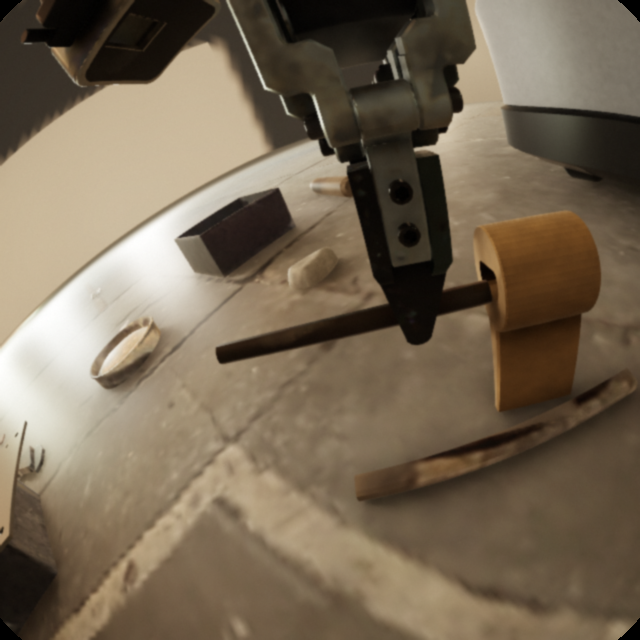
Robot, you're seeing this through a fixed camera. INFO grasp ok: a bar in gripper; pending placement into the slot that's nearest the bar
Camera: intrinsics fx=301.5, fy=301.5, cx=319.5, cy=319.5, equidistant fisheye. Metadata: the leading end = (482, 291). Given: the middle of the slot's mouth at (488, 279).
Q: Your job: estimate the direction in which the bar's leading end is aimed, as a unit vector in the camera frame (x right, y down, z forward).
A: [0.94, -0.23, -0.26]
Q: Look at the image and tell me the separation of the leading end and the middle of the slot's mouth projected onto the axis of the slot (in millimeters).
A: 2 mm
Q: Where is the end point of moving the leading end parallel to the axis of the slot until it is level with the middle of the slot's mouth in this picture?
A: (488, 290)
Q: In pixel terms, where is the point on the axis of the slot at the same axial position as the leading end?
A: (482, 280)
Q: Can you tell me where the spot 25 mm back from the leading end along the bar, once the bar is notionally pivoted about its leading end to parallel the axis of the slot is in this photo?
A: (415, 305)
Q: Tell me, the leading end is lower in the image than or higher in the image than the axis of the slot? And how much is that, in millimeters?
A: lower, 4 mm
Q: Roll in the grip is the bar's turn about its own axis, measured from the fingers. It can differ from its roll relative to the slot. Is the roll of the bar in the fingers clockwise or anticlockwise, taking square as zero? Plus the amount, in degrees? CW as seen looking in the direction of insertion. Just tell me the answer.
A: anticlockwise, 34°
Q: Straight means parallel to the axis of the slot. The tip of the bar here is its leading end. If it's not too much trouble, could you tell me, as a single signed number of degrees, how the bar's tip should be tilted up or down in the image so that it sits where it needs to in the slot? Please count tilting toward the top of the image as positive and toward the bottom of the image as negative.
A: -2°
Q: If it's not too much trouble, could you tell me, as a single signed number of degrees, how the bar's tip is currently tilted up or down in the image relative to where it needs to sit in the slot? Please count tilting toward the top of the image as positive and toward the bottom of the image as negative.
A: +2°
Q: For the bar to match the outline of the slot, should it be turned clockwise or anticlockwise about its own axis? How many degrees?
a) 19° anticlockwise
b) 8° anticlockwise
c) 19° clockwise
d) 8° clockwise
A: c
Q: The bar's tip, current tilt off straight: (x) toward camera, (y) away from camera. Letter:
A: y
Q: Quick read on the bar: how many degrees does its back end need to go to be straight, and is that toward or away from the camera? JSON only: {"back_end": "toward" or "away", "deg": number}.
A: {"back_end": "away", "deg": 5}
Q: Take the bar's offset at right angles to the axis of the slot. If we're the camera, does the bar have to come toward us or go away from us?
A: toward us
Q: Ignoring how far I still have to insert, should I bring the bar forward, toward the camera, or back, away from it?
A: I should bring it forward.
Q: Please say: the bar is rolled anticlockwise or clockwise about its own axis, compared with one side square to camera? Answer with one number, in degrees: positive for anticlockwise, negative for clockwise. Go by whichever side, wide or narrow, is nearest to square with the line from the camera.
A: -2
